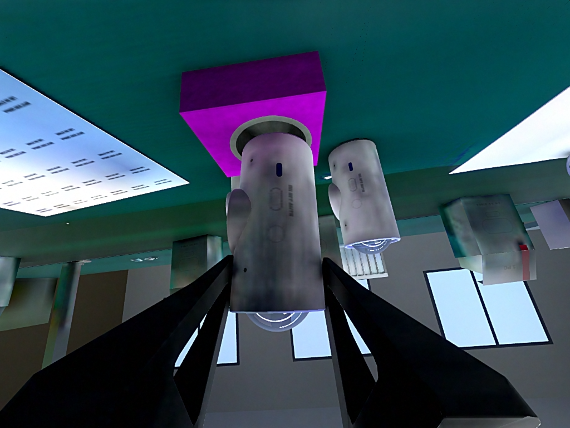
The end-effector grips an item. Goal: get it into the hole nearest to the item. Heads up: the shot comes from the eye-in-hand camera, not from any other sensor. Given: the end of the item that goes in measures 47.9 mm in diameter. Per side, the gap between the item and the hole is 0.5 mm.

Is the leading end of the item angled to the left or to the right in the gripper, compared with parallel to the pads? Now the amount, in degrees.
2° left
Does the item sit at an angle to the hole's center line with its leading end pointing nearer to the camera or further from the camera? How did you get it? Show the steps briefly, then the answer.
If it were straight, the item would be seen about 57° from end-on
It's seen about 52° from end-on
Its tail end leans 57 - 52 = 5° nearer to the camera, so its leading end points further from the camera
So: Further
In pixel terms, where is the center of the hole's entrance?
(271, 146)
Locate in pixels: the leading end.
(277, 157)
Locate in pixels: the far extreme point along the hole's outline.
(273, 164)
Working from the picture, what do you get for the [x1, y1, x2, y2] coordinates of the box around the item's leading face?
[242, 130, 312, 176]
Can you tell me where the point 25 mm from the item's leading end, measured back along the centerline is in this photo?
(277, 188)
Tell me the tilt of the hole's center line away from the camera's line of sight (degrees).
54
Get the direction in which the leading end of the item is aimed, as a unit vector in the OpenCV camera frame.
[-0.02, -0.92, 0.39]
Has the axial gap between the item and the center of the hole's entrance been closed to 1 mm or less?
No
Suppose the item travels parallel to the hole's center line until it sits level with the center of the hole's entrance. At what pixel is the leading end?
(276, 146)
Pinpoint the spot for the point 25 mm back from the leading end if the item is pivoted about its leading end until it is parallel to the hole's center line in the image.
(280, 190)
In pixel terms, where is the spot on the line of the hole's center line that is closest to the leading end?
(272, 157)
